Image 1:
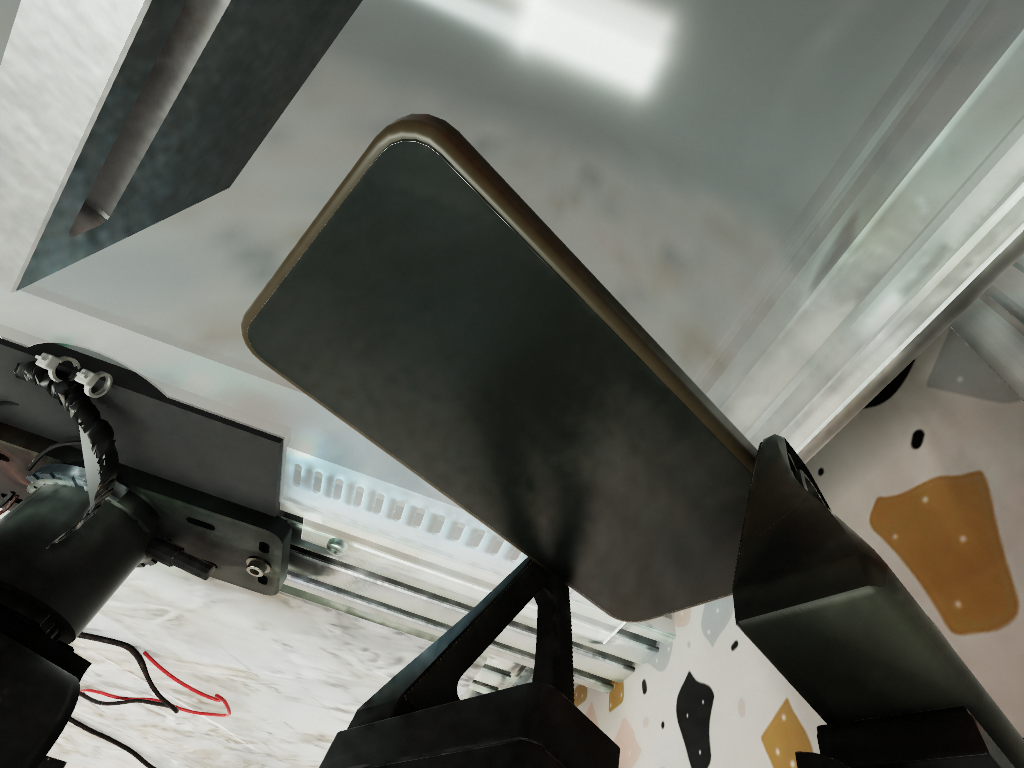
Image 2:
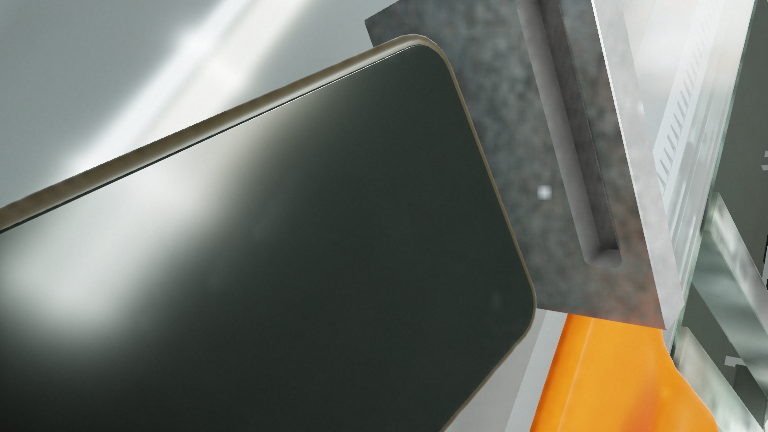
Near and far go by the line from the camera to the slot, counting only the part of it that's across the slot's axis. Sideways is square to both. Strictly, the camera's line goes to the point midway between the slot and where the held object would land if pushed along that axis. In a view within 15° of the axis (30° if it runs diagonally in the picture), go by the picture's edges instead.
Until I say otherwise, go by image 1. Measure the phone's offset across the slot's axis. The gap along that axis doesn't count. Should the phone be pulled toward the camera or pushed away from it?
pulled
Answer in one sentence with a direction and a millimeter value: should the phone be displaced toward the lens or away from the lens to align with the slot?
It should be displaced 5.7 mm toward the lens.
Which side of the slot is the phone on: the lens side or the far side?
the far side
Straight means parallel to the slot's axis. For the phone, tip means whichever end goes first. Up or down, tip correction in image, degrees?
Up 3°
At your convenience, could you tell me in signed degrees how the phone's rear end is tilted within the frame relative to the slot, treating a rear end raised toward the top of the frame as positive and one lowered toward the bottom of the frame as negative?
+3°
